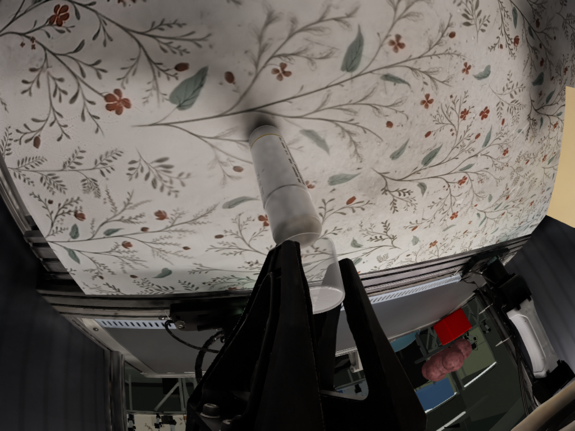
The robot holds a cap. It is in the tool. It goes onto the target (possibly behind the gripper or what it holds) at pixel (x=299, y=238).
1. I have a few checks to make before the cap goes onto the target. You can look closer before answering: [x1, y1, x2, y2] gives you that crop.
[240, 210, 370, 340]
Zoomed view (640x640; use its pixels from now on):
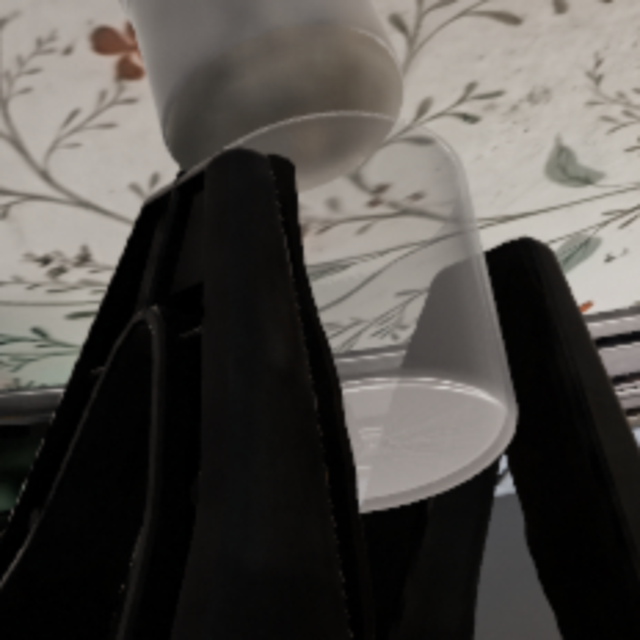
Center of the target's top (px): [295, 141]
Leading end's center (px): [325, 205]
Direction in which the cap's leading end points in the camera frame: [-0.08, -0.70, 0.71]
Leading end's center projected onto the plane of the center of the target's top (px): [308, 156]

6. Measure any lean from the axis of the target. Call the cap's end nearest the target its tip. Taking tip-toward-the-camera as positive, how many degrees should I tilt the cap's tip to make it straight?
3 degrees

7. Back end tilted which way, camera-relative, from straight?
Toward the camera.

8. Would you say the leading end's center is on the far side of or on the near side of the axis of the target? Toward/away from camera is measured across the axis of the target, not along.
Far side
